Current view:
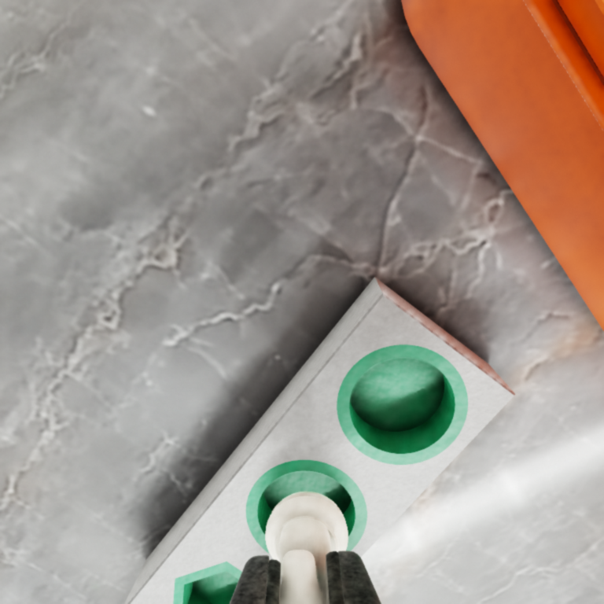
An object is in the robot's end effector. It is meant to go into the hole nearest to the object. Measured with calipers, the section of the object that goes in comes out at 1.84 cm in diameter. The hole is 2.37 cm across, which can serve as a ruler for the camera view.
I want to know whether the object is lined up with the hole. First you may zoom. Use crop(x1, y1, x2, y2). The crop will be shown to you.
crop(150, 354, 400, 604)
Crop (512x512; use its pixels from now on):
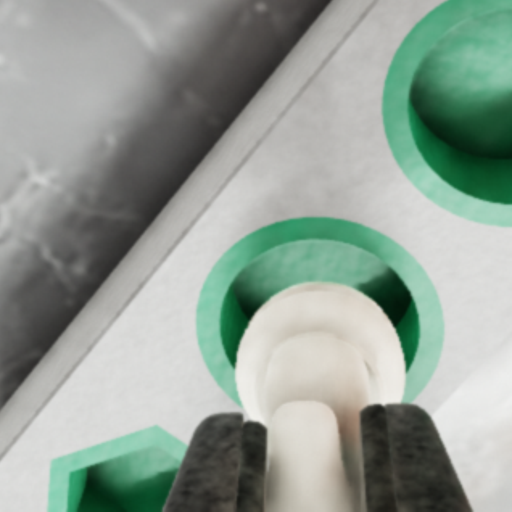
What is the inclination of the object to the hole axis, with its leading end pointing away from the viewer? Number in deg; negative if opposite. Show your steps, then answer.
Leading end at (321, 349)
20 mm back along its center line: (314, 479)
If it were straight, that would be at (312, 492)
The difference has a component of 12.3 px toward the viewer
At about 8.98 px/mm, that's 12.3 / 8.98 = 1.4 mm
Its back end leans asin(1.4 / 20) = 4° that way, so its leading end points away from the viewer
So: 4
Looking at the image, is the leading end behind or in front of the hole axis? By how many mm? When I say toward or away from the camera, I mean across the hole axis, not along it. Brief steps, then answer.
Leading end at (321, 349), hole at (319, 328)
Gap along the axis ≈ 5.6 mm
Pushed straight in, it lands at (323, 317)
Its miss has a component of 11.3 px toward the viewer
Scale that way ≈ 7.41 px/mm
Offset = 11.3 / 7.41 = 1.5 mm
So: in front, 1.5 mm
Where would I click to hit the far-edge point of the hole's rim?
(313, 414)
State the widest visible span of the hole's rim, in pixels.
201 px
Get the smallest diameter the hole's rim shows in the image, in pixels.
174 px
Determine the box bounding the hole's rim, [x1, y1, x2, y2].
[219, 239, 419, 414]
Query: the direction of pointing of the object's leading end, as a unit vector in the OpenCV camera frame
[0.04, -0.16, 0.99]
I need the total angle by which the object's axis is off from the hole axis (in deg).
4°
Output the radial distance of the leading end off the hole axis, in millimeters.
1.6 mm
